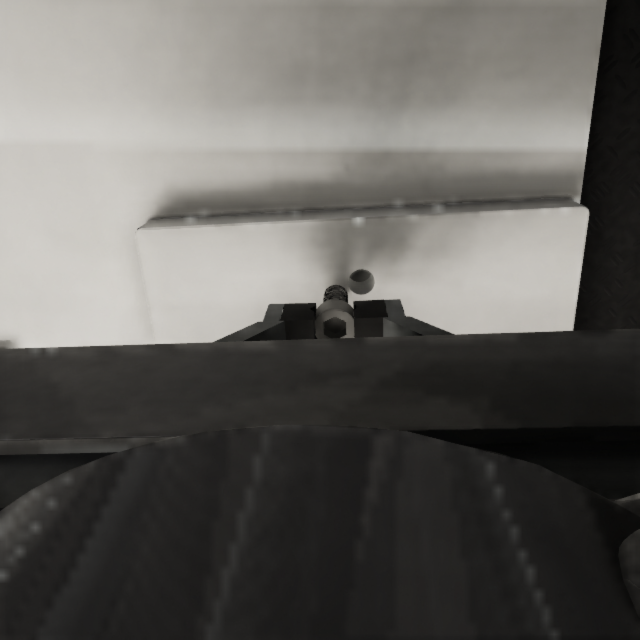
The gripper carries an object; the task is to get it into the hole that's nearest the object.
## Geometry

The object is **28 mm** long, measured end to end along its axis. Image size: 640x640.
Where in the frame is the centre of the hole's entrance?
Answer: (361, 282)
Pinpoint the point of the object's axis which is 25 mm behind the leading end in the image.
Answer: (335, 324)
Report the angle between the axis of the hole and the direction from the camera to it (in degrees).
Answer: 19°
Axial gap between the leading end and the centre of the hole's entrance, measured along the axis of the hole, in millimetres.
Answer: 2.1 mm
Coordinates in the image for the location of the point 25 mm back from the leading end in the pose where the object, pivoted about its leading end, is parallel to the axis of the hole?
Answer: (336, 323)
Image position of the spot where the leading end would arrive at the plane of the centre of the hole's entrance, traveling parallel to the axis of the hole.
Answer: (335, 293)
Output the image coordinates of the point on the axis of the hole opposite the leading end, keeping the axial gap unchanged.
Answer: (361, 284)
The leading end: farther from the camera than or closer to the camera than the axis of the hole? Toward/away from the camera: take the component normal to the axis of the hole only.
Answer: farther
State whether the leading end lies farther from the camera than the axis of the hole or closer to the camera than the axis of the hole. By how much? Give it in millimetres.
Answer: farther, 3.3 mm
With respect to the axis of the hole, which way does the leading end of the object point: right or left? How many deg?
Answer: right, 1°
